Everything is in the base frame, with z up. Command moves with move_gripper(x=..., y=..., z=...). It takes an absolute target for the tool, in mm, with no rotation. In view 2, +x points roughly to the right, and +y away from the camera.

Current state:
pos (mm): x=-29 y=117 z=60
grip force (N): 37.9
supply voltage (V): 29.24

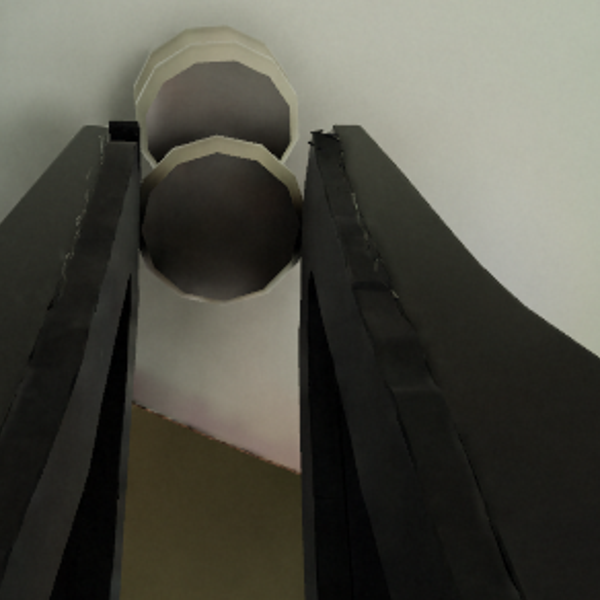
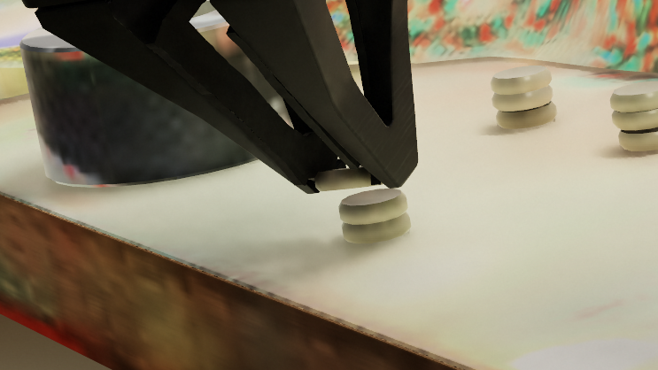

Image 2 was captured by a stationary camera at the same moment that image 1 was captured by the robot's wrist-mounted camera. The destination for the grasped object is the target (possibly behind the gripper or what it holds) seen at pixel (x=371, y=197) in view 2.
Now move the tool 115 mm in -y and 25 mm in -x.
move_gripper(x=-54, y=2, z=60)

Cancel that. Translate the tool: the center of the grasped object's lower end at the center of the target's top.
move_gripper(x=-25, y=123, z=56)
